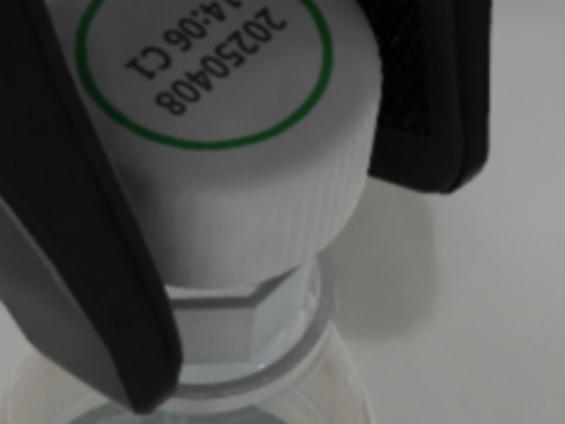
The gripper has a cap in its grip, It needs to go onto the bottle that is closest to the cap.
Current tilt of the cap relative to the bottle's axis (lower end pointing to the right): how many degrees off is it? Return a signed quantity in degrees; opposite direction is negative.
+1.1
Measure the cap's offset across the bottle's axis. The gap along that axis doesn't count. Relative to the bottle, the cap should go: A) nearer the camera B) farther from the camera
B
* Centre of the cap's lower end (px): (202, 154)
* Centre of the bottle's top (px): (200, 208)
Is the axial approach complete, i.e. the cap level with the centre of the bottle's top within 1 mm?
No
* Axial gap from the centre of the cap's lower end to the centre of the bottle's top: 13.2 mm
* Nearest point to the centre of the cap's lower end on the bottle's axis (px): (204, 125)
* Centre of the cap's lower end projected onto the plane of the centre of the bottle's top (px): (197, 236)
